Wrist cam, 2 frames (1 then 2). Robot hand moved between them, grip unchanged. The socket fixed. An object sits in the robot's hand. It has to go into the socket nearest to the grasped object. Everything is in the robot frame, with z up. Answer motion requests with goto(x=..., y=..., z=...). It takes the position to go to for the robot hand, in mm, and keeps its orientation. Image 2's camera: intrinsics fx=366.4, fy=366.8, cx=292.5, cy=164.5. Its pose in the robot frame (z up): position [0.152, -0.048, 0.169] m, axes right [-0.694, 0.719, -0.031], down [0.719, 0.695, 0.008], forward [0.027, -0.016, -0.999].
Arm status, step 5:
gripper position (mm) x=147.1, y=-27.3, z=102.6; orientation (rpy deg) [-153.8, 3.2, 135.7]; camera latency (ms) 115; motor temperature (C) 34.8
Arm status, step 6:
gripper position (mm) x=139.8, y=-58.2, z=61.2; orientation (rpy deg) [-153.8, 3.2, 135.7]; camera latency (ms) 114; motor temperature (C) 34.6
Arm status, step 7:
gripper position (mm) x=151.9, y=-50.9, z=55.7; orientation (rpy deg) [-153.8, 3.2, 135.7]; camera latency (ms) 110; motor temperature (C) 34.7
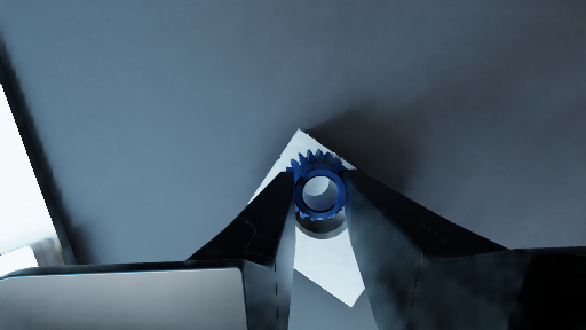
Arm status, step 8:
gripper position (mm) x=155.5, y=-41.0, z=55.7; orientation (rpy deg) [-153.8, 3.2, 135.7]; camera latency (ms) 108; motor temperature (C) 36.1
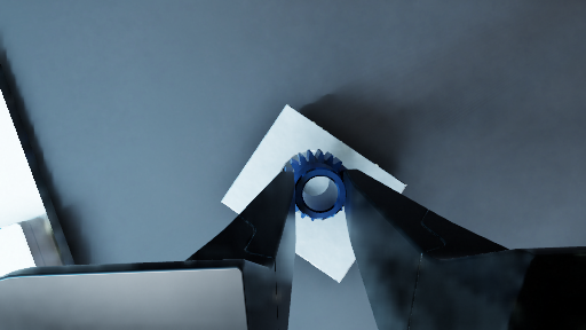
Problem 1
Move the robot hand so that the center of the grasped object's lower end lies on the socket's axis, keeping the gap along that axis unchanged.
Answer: goto(x=157.3, y=-40.8, z=55.7)

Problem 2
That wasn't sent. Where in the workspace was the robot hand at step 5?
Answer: x=147.1, y=-27.3, z=102.6

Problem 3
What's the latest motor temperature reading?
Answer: 36.1 C

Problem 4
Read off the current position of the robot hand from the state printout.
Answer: x=155.5, y=-41.0, z=55.7
